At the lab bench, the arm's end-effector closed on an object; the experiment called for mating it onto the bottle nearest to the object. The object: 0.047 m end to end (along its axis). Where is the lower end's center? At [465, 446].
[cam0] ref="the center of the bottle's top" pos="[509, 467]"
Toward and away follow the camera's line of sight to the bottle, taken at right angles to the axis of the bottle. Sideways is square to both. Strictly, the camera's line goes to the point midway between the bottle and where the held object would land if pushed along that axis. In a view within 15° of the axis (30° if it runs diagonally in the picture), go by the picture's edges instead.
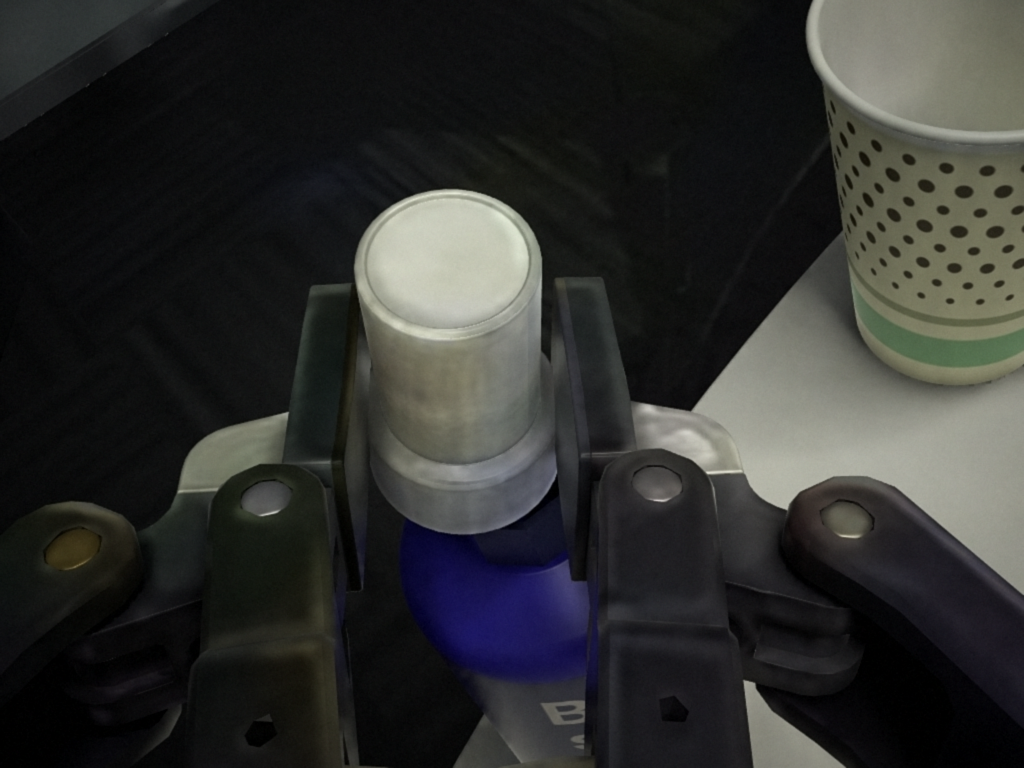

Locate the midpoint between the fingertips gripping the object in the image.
[459, 334]
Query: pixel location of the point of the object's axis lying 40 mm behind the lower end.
[452, 293]
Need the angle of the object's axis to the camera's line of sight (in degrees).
27°
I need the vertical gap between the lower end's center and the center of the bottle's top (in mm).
6.0 mm
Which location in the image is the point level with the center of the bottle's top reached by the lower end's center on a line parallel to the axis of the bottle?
[476, 468]
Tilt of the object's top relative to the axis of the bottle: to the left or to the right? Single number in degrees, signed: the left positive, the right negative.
-10
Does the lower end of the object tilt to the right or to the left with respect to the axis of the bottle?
left
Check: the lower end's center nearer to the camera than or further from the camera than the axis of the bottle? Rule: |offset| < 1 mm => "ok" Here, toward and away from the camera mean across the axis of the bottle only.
further
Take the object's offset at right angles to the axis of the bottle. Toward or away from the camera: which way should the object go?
Toward the camera
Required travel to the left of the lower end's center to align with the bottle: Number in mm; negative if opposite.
-4.7
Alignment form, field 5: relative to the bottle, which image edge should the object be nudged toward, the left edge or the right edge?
Right edge
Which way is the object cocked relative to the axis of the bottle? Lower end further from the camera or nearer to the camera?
further
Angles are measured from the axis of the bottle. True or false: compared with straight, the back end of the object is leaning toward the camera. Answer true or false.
true
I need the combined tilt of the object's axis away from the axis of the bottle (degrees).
15°
